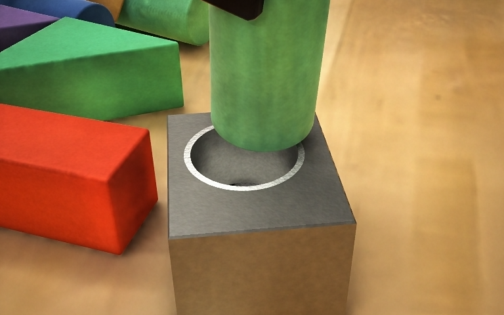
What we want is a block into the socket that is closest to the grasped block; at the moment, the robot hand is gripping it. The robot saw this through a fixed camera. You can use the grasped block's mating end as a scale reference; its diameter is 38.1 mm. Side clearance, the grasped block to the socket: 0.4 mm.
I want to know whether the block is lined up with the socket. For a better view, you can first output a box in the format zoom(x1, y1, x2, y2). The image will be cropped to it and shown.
zoom(120, 0, 430, 310)
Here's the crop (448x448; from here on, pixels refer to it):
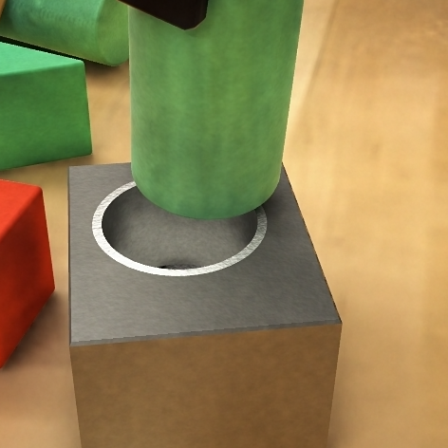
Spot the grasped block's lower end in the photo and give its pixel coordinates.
(205, 169)
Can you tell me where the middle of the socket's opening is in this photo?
(179, 220)
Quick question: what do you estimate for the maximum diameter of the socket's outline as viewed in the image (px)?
156
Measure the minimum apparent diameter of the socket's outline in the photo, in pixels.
92
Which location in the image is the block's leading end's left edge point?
(131, 167)
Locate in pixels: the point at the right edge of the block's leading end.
(279, 170)
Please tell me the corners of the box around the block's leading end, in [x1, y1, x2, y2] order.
[131, 123, 279, 221]
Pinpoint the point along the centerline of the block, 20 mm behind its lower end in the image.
(209, 107)
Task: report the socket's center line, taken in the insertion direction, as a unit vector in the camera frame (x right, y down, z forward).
[0.01, 0.80, 0.60]
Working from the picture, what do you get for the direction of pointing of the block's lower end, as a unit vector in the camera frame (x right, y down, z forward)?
[-0.03, 0.70, 0.71]
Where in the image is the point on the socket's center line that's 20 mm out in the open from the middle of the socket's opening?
(178, 152)
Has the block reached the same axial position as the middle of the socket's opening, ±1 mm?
No
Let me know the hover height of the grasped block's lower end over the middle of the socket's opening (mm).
7
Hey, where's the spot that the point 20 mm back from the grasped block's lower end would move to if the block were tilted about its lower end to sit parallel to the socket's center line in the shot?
(206, 100)
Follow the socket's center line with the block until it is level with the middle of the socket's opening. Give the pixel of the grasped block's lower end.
(205, 192)
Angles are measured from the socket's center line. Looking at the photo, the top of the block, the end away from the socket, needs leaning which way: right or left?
left
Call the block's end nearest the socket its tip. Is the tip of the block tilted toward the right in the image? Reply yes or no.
no
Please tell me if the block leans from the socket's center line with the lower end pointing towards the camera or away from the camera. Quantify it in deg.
9° away
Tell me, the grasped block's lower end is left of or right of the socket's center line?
Right
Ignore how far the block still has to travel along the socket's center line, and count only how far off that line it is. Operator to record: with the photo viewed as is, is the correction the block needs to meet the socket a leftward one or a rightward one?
Leftward
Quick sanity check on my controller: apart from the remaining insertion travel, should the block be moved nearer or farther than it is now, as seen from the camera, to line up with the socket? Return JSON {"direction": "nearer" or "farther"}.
{"direction": "nearer"}
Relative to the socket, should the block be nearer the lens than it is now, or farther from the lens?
Nearer
